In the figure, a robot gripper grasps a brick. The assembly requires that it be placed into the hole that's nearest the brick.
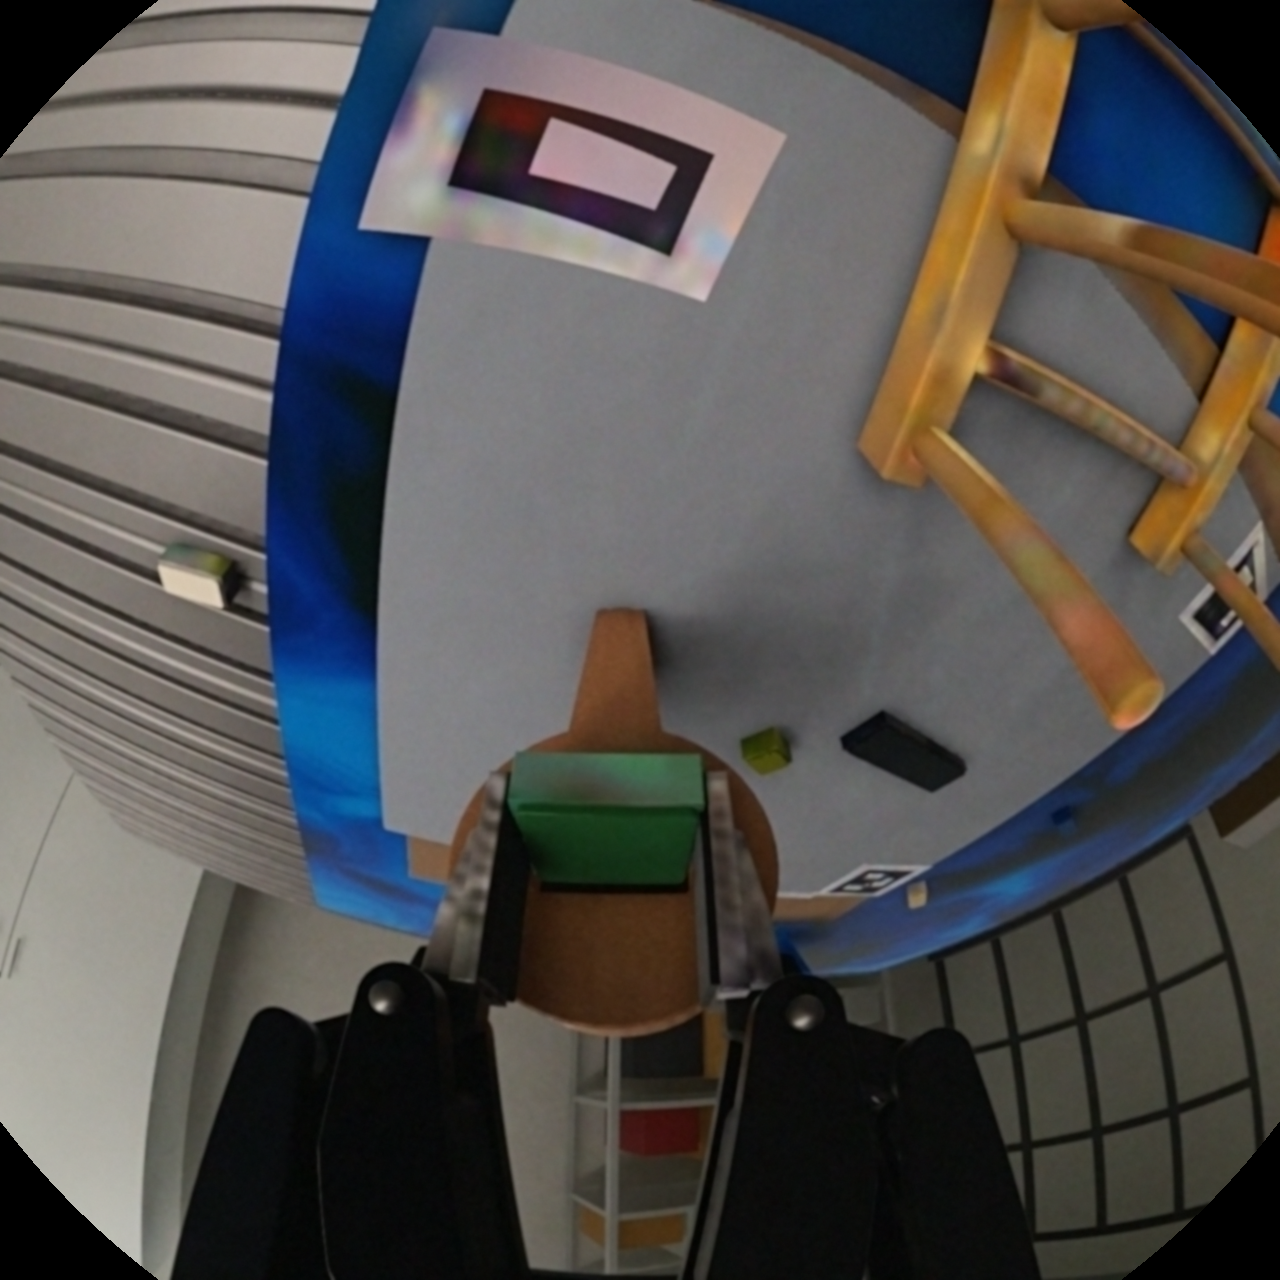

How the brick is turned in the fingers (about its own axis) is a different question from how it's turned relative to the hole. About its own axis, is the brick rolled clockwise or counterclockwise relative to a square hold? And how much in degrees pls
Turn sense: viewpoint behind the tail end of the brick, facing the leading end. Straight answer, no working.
counterclockwise, 1 deg
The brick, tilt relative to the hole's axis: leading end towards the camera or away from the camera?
towards
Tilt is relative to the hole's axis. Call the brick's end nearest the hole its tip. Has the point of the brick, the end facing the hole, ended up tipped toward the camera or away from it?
Toward the camera
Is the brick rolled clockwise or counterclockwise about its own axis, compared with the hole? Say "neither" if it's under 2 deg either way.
neither
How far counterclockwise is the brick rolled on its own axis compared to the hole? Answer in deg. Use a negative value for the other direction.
1
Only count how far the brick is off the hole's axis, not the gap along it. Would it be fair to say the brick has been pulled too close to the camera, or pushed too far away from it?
pulled
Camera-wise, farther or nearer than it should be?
Nearer
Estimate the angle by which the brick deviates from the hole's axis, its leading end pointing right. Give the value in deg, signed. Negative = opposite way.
-3
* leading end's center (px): (610, 861)
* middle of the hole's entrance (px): (609, 860)
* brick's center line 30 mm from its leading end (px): (606, 788)
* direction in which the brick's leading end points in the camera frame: [-0.02, 0.73, 0.68]
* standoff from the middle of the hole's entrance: 4 mm
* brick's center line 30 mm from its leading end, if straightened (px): (597, 795)
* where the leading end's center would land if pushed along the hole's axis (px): (612, 868)
